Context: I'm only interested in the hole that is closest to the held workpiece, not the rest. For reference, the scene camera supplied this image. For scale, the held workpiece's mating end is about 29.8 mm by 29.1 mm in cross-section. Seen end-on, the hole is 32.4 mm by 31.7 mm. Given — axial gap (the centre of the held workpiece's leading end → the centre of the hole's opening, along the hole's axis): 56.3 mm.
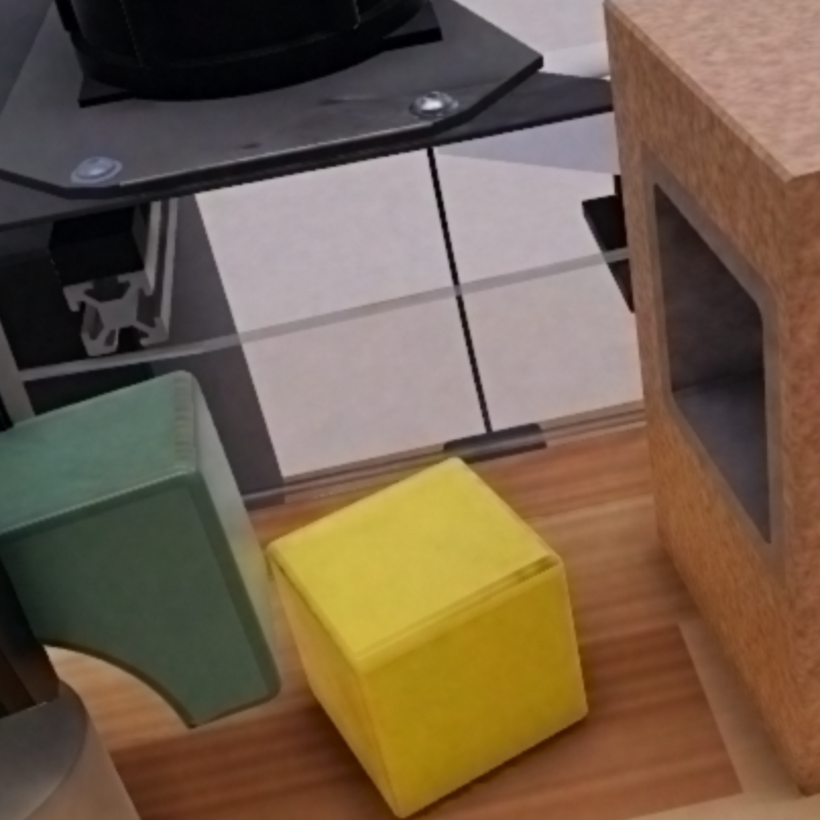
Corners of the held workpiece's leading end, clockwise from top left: [192, 363], [269, 569], [288, 701], [197, 466]
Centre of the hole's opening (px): [710, 360]

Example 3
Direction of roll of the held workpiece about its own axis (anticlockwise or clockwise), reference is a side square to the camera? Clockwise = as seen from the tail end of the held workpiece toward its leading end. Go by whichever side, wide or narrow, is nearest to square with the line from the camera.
Clockwise
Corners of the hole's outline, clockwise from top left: [652, 178], [762, 310], [771, 550], [671, 397]
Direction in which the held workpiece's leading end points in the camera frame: [0.95, -0.31, 0.10]
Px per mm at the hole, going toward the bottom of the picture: 8.7

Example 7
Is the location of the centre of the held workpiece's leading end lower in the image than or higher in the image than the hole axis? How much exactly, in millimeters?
3.9 mm lower

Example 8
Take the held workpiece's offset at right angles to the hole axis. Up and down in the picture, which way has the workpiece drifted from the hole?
Down

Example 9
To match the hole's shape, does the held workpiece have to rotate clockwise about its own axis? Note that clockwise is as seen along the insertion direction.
Yes

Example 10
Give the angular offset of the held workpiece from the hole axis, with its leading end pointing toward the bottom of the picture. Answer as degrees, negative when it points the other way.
-3

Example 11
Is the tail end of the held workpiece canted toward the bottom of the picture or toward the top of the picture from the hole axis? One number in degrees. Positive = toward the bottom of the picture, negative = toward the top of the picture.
3
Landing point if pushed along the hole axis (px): [717, 393]
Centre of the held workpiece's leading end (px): [238, 524]
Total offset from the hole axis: 4.0 mm
